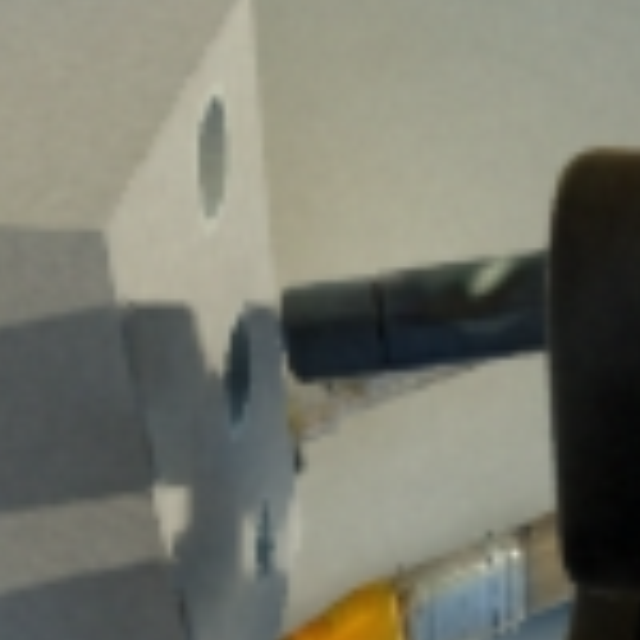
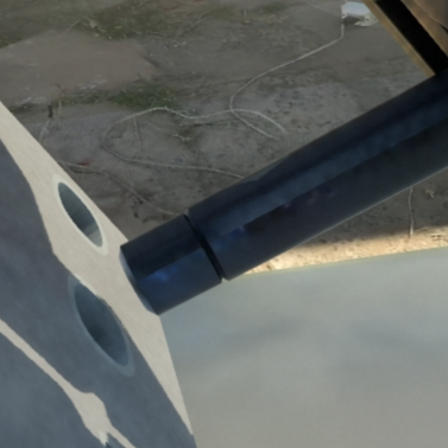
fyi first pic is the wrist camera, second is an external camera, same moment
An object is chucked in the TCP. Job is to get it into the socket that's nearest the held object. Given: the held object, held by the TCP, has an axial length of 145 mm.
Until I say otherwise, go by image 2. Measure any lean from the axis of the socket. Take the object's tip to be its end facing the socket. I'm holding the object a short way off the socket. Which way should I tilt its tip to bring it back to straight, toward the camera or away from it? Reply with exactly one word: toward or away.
away
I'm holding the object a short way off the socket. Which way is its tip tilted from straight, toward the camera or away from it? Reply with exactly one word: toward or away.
toward
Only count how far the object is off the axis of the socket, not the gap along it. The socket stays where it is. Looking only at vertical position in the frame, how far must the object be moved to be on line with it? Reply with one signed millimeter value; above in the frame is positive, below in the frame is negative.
-2.4 mm
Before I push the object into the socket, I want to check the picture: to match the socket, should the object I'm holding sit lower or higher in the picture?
lower
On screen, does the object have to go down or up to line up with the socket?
Down
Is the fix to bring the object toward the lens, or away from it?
Toward the lens, 4.3 mm.
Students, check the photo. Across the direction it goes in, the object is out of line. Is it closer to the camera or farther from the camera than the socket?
Farther
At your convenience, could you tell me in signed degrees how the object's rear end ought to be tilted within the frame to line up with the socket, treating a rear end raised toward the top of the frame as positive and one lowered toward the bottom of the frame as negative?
+5°
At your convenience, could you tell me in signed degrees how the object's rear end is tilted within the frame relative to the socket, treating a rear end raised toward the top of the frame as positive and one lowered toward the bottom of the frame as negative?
-5°
